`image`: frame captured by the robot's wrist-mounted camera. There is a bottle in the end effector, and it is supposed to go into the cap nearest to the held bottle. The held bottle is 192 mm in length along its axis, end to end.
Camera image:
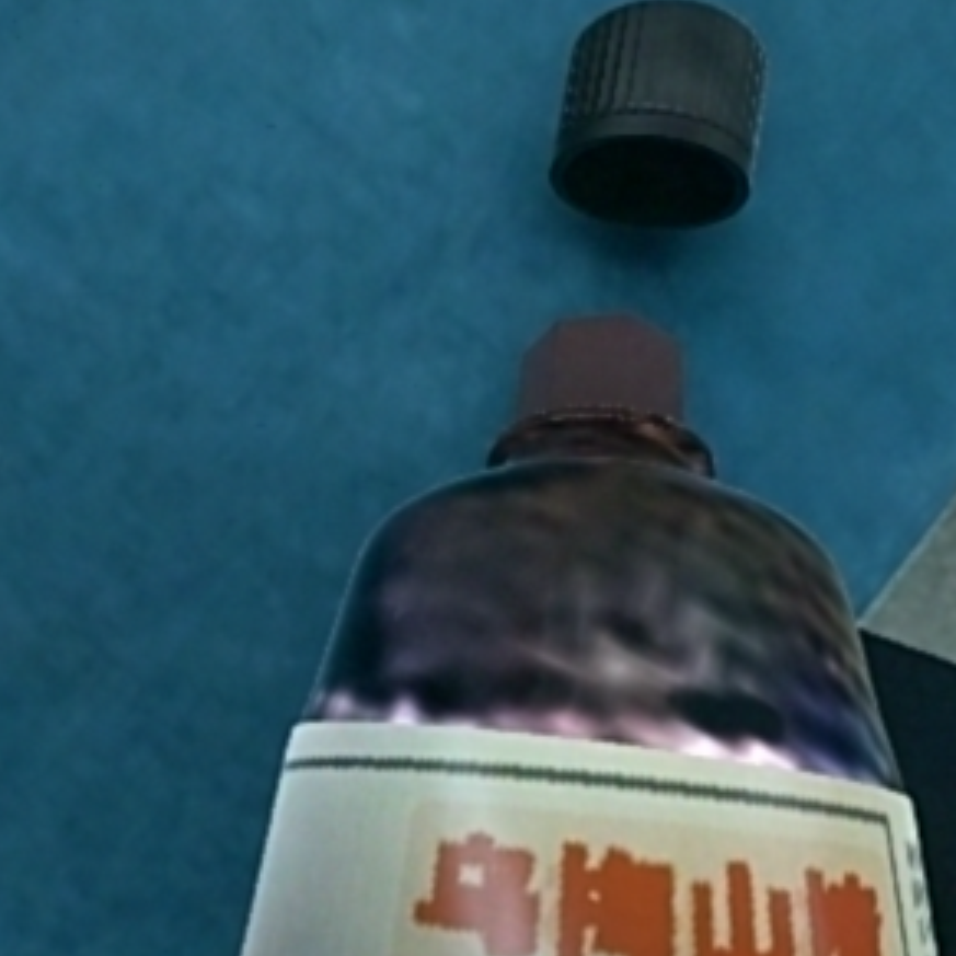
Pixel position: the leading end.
[603, 369]
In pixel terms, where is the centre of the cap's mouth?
[647, 188]
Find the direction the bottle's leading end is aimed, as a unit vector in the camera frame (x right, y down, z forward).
[0.09, -0.88, 0.46]
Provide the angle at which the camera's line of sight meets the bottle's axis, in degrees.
51
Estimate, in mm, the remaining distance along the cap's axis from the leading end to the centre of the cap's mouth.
29.1 mm
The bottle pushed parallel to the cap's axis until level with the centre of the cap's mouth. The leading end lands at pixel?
[631, 181]
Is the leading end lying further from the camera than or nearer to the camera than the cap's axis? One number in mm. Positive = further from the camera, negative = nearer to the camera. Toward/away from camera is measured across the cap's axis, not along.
-1.8
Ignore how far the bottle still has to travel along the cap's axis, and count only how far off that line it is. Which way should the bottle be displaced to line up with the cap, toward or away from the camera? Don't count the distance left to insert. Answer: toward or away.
away
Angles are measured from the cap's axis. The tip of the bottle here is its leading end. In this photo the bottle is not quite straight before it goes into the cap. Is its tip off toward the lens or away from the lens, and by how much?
Away from the lens, 27°
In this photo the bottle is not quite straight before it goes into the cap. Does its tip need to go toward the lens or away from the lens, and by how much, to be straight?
Toward the lens, 27°
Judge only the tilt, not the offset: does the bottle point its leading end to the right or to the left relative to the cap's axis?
Left
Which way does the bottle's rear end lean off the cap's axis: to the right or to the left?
Right
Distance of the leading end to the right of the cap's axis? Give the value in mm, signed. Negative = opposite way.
-2.6
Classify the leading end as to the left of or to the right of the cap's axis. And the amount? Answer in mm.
2.6 mm left
